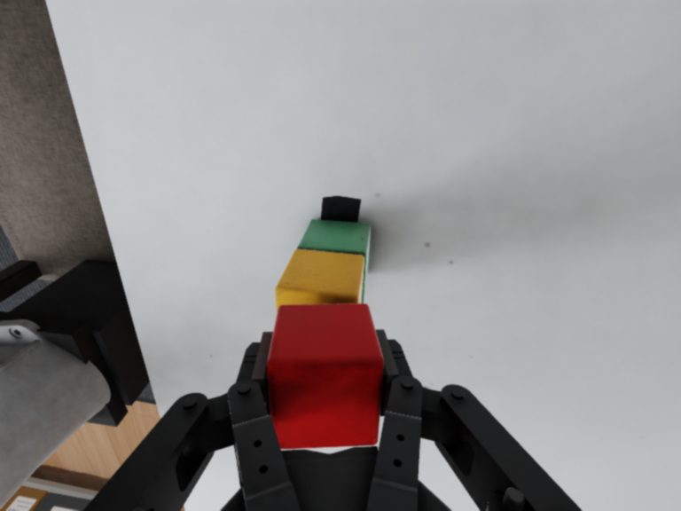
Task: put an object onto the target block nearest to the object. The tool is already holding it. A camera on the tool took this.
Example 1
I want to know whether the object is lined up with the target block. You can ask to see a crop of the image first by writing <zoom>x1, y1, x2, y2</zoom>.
<zoom>230, 250, 440, 460</zoom>
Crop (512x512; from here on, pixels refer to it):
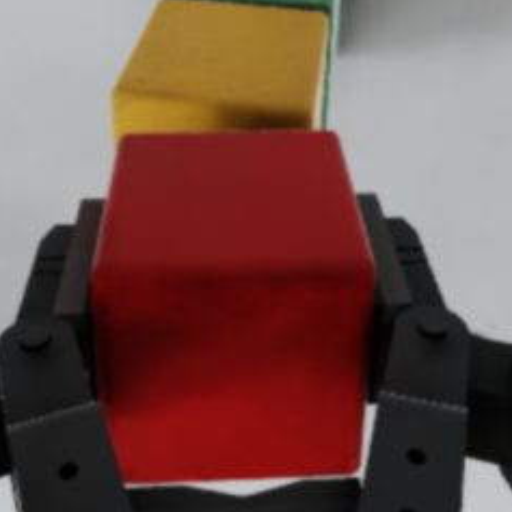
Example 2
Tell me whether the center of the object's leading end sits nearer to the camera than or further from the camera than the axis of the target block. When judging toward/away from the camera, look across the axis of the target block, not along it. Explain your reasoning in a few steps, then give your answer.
Leading end at (229, 221), target block at (209, 184)
Gap along the axis ≈ 14.6 mm
Pushed straight on, it lands at (240, 178)
Its miss has a component of 13.8 px nearer to the camera
Scale that way ≈ 3.16 px/mm
Offset = 13.8 / 3.16 = 4.4 mm
Answer: Nearer
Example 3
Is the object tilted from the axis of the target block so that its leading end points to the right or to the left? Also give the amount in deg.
9° left
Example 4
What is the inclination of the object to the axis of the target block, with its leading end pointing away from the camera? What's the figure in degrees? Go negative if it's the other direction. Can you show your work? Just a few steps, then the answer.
Leading end at (229, 221)
30 mm back along its center line: (232, 315)
If it were straight, that would be at (201, 332)
The difference has a component of 20.8 px nearer to the camera
At about 3.49 px/mm, that's 20.8 / 3.49 = 6.0 mm
Its rear end leans asin(6.0 / 30) = 12° that way, so its leading end points further from the camera
Answer: +12
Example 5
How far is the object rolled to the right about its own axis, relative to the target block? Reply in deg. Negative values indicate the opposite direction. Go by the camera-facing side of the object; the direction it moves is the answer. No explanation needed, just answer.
-1
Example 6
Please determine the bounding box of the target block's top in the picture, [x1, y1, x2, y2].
[108, 94, 311, 265]
